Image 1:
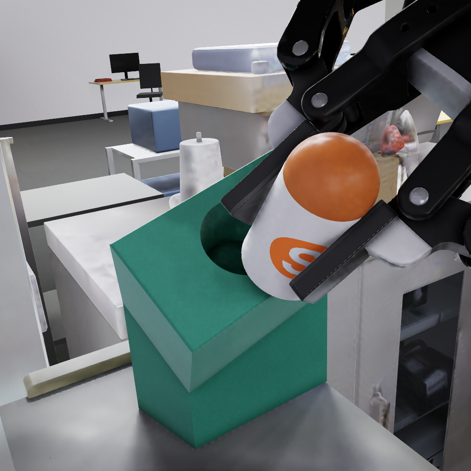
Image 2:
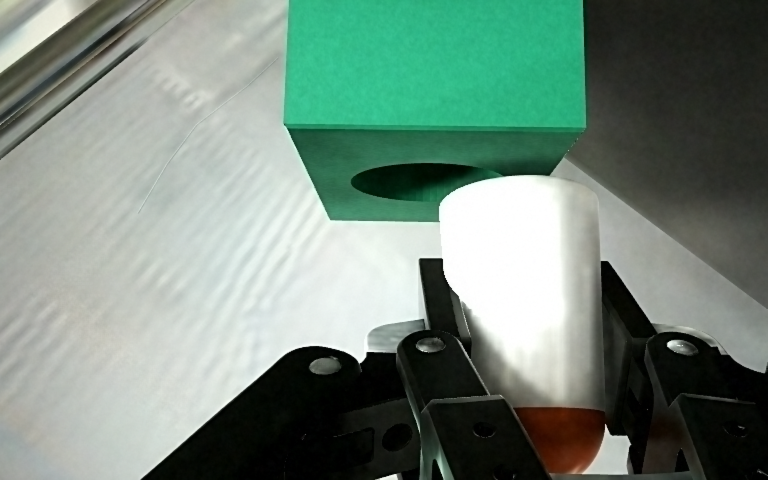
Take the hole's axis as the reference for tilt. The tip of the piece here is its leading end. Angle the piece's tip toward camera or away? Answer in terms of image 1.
away
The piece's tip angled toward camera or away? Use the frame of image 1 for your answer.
toward
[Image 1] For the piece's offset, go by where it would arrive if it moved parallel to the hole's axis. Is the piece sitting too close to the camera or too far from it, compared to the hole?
Too close
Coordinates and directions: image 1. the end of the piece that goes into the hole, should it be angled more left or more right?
right
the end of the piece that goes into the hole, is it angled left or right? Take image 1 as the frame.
left
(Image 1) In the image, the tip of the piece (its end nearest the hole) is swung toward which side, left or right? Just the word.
left
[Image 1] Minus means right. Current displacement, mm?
-17.4 mm
